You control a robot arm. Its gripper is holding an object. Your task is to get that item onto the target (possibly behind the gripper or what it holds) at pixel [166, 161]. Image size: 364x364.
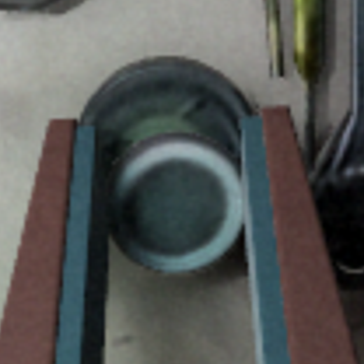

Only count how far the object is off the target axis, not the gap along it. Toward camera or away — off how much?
5 mm away from the camera.
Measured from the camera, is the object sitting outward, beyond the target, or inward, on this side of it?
Outward
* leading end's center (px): [176, 202]
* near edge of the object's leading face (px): [179, 129]
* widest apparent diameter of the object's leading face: 147 px
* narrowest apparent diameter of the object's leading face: 140 px
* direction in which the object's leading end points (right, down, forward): [0.02, -0.29, 0.96]
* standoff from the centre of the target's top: 7 mm
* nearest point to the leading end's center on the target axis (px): [166, 173]
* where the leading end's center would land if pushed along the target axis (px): [176, 189]
